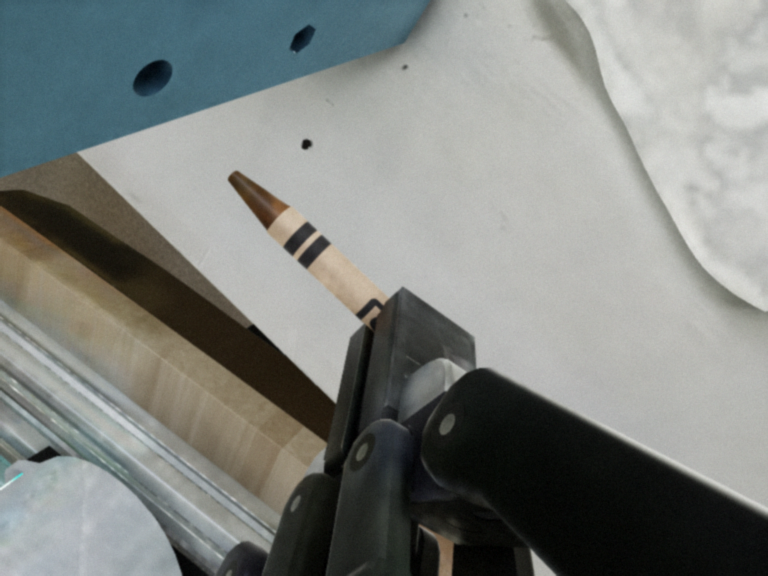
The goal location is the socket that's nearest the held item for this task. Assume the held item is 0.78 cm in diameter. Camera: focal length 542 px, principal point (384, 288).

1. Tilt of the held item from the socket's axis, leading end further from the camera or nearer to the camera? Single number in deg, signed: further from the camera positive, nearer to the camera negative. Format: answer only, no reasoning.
-5.9

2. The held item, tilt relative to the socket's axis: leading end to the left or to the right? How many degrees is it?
4.1 degrees left

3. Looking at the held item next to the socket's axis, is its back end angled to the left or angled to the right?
right

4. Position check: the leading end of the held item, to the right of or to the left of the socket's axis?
left

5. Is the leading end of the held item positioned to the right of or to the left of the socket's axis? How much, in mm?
2 mm left

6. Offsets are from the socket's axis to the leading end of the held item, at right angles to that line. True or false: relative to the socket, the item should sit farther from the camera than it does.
False

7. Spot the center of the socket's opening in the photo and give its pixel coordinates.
(153, 78)

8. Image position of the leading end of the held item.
(232, 174)

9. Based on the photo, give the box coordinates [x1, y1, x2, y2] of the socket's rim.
[133, 60, 172, 96]

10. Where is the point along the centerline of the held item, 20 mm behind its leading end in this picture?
(301, 240)

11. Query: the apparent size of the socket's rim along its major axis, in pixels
46

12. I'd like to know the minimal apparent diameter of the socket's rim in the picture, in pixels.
28

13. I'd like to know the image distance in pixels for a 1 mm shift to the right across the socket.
4.7

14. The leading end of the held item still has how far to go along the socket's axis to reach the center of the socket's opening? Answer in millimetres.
26 mm

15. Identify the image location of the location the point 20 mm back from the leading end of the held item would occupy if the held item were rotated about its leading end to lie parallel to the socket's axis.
(295, 243)

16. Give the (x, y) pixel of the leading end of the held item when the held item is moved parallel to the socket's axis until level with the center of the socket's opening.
(151, 86)

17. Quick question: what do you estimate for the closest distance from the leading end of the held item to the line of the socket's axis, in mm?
2
